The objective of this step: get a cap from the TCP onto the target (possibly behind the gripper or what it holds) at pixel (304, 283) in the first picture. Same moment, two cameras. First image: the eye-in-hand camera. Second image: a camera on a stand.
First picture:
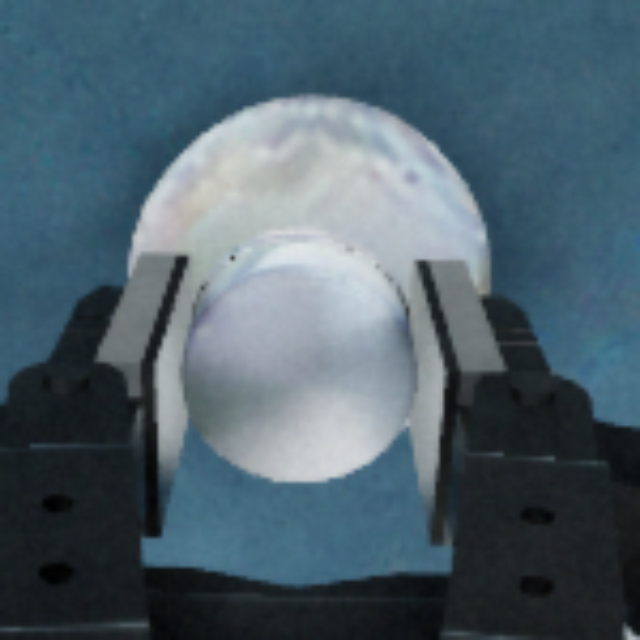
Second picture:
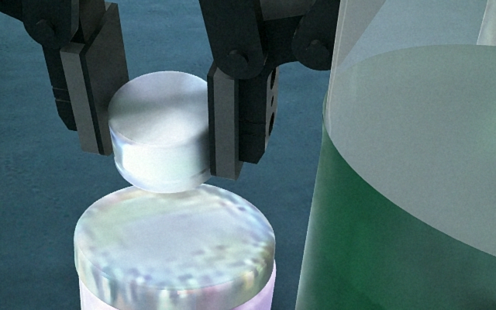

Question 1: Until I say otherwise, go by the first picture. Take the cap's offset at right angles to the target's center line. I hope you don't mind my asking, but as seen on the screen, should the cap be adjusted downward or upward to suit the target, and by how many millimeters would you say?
Upward, 4 mm
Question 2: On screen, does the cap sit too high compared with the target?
No
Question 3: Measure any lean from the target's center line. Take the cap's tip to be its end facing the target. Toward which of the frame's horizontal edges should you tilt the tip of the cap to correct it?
Toward the bottom edge
